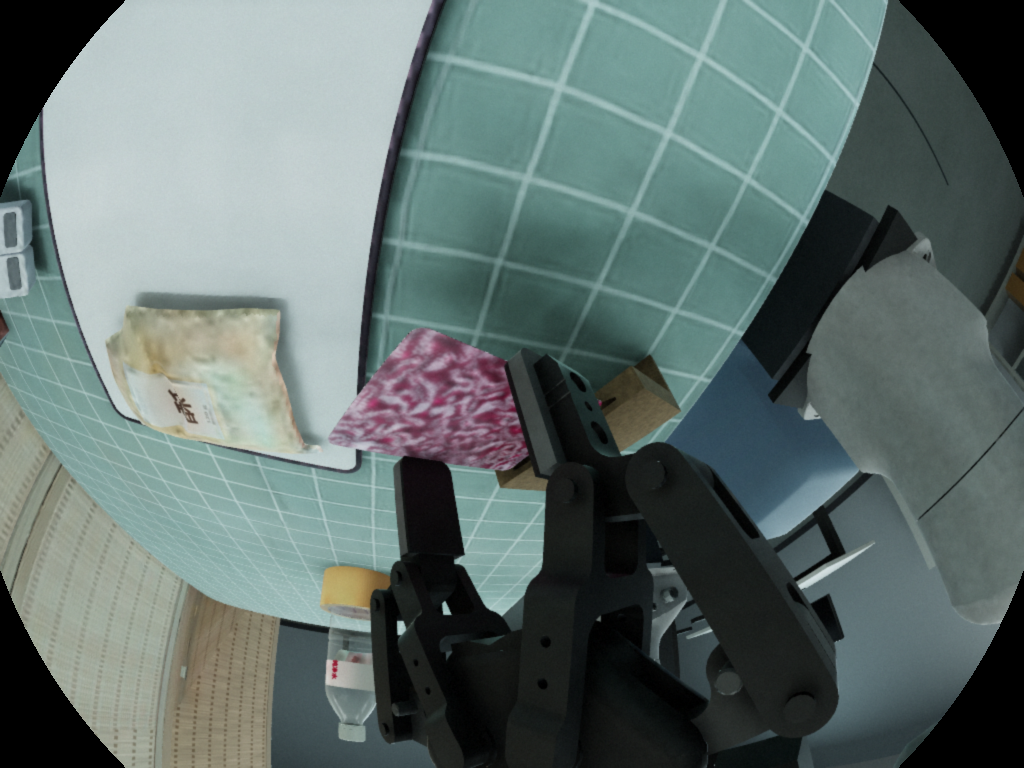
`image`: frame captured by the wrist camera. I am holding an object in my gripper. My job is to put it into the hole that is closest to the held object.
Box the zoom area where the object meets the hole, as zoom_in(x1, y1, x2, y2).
zoom_in(340, 270, 700, 630)
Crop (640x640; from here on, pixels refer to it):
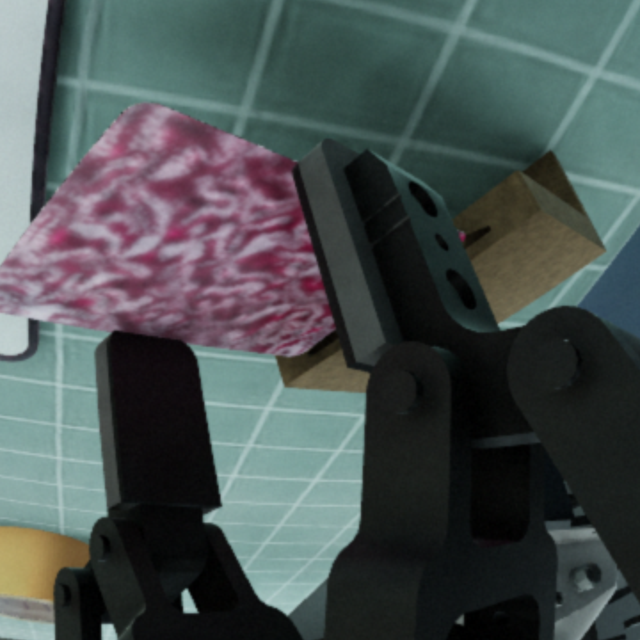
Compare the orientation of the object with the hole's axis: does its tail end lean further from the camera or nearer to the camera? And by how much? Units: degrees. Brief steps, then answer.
If it were straight, the object would be seen about 38° from end-on
It's seen about 37° from end-on
Its tail end leans 38 - 37 = 1° nearer to the camera, so its leading end points further from the camera
Final answer: 1 degree nearer
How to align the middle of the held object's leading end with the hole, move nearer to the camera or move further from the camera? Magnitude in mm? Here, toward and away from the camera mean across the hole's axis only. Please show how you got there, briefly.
Leading end at [377, 300], hole at [389, 290]
Gap along the axis ≈ 6.2 mm
Pushed straight in, it lands at [392, 304]
Its miss has a component of 6.6 px nearer to the camera
Scale that way ≈ 3.25 px/mm
Offset = 6.6 / 3.25 = 2.0 mm
Final answer: 2.0 mm further
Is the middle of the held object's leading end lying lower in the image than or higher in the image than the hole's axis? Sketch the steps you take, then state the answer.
Leading end at [377, 300], hole at [389, 290]
Gap along the axis ≈ 6.2 mm
Pushed straight in, it lands at [392, 304]
Its miss has a component of 12.0 px toward the bottom of the picture
Scale that way ≈ 4.08 px/mm
Offset = 12.0 / 4.08 = 2.9 mm
Final answer: Lower
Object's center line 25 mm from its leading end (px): [306, 284]
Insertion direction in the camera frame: [0.68, 0.25, 0.69]
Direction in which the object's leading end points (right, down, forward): [0.67, 0.24, 0.70]
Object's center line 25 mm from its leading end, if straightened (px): [305, 283]
